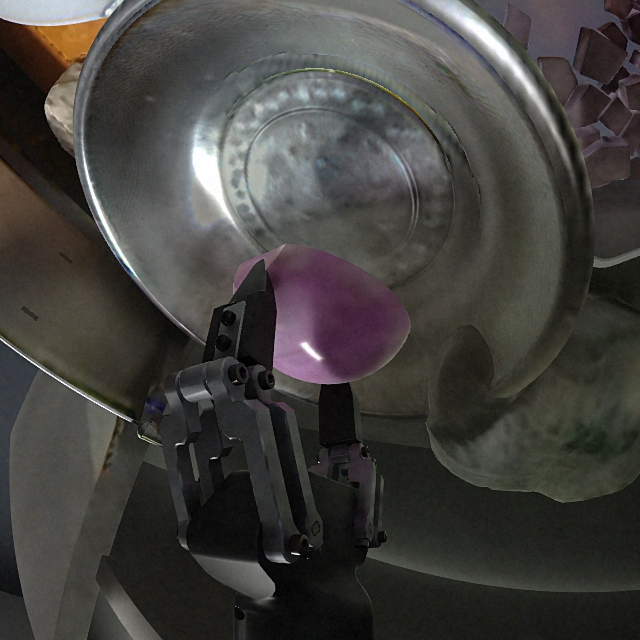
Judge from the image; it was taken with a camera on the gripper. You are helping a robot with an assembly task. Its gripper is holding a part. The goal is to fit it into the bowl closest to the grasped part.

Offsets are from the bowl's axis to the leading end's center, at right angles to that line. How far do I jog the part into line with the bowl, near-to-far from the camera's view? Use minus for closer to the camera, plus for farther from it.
+17.1 mm

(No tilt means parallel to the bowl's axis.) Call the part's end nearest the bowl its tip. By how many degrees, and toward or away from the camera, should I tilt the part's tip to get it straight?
6 degrees, away from the camera.

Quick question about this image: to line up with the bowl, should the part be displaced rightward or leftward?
It should be displaced leftward.

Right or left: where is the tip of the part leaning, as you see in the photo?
right

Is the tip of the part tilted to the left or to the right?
The tip is tilted to the right.
